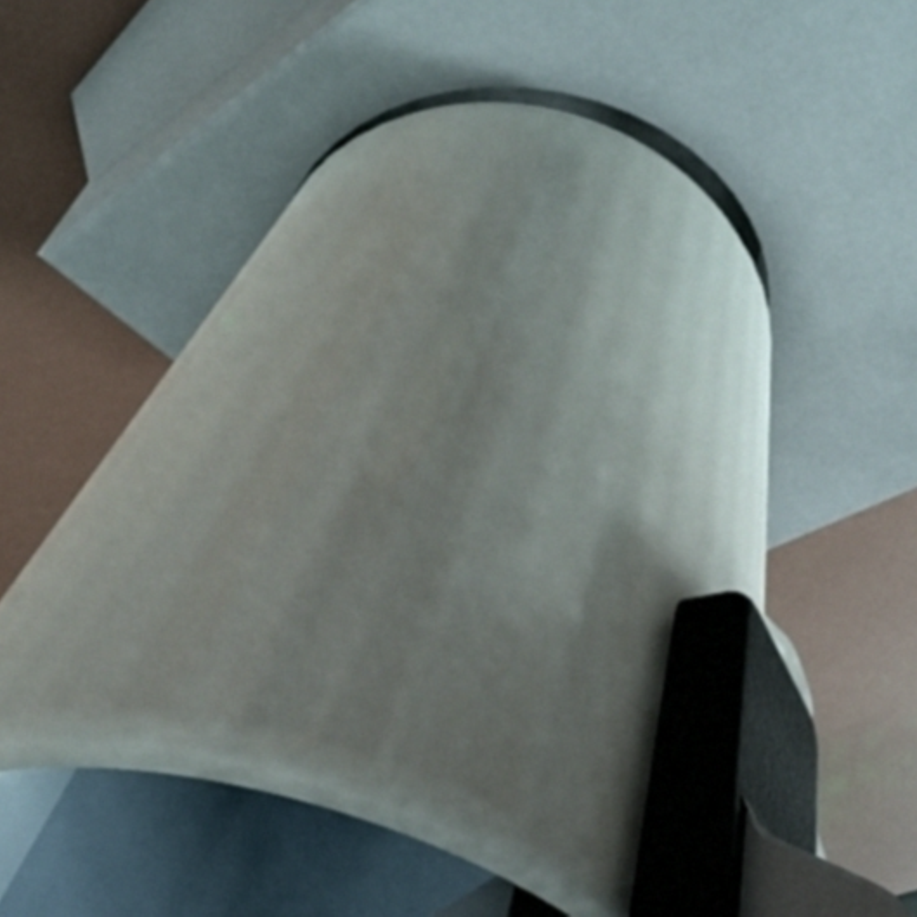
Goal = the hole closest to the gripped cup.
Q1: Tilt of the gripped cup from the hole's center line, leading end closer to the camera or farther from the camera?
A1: Farther

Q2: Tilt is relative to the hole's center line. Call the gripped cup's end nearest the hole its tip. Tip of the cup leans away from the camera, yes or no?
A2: Yes

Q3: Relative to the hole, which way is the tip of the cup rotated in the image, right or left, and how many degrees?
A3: Right, 6 degrees

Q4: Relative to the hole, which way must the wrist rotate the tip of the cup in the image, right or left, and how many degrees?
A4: Left, 6 degrees
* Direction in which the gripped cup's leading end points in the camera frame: [0.17, -0.56, 0.81]
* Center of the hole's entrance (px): [521, 303]
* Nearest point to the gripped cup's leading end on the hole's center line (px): [518, 320]
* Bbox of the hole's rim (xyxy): [278, 87, 767, 470]
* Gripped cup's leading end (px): [520, 315]
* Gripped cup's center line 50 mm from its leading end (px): [438, 558]
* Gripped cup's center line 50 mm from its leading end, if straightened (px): [478, 573]
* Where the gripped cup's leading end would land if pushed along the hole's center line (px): [523, 298]

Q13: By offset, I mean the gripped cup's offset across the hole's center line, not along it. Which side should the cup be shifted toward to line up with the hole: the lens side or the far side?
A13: the far side
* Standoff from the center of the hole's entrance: 4 mm
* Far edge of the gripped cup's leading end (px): [492, 480]
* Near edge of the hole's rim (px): [556, 90]
